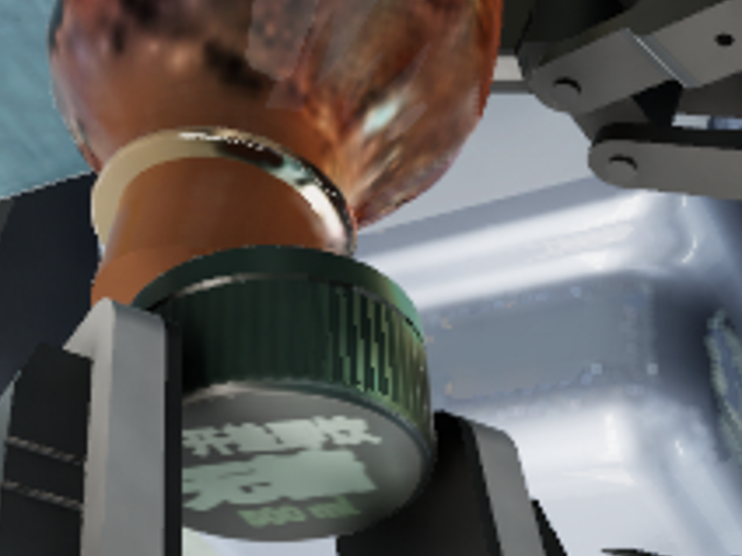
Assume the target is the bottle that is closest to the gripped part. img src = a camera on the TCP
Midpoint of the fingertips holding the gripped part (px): (267, 468)
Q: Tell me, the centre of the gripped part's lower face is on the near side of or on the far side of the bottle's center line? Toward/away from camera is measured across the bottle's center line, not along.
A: Near side
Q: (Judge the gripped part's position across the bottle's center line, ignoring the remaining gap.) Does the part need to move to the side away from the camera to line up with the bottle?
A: Yes
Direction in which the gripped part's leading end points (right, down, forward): [0.06, -0.73, 0.68]
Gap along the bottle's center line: 8 mm
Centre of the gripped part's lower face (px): (269, 338)
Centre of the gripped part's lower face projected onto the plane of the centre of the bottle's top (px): (280, 276)
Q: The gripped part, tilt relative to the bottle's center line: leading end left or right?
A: Left
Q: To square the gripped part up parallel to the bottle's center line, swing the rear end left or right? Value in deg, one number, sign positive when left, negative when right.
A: +10
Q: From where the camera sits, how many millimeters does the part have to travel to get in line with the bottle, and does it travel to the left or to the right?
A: 8 mm, to the left
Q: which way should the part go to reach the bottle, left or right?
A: left
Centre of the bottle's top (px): (196, 319)
